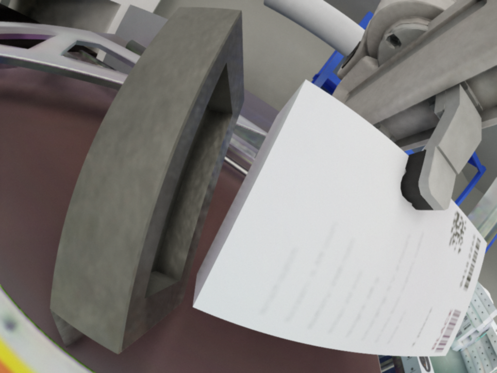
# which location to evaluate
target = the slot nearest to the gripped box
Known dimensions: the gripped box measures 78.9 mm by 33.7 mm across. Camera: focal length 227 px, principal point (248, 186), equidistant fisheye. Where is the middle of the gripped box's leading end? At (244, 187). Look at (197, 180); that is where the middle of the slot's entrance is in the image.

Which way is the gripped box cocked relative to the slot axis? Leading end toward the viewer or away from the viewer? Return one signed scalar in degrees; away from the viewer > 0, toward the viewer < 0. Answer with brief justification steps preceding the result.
If it were straight, the gripped box would be seen about 86° from end-on
It's seen about 96° from end-on
Its rear end leans 96 - 86 = 10° away from the viewer, so its leading end points toward the viewer
Answer: -10

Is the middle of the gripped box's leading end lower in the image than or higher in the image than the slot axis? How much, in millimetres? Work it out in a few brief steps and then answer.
Leading end at (244, 187), slot at (197, 180)
Gap along the axis ≈ 17.6 mm
Pushed straight in, it lands at (197, 174)
Its miss has a component of 5.7 px toward the top of the picture
Scale that way ≈ 2.77 px/mm
Offset = 5.7 / 2.77 = 2.1 mm
Answer: higher, 2.1 mm

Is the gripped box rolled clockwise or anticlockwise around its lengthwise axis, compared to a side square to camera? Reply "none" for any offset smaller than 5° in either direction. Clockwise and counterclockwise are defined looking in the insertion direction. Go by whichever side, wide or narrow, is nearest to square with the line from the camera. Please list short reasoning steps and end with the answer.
Across its leading end, its midline runs from (195, 287) to (288, 100)
Square to the camera, that would run from (196, 280) to (293, 94)
So it's rolled about 9° clockwise
Answer: clockwise

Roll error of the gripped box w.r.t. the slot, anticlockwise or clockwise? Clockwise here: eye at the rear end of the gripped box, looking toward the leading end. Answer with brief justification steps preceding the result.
Across its leading end, its midline runs from (195, 287) to (288, 100)
Matched to the slot, that would run from (194, 289) to (286, 103)
So it's rolled about 5° anticlockwise
Answer: anticlockwise

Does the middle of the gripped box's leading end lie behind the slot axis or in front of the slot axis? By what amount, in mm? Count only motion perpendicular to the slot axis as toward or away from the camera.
in front, 1.4 mm

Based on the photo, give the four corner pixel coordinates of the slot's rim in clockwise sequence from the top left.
(226, 62), (232, 114), (180, 280), (144, 298)

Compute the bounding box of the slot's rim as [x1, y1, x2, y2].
[144, 62, 232, 298]

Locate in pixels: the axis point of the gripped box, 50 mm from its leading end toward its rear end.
(352, 243)

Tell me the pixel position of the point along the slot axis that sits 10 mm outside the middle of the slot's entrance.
(223, 187)

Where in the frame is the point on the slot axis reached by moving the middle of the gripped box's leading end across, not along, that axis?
(243, 193)
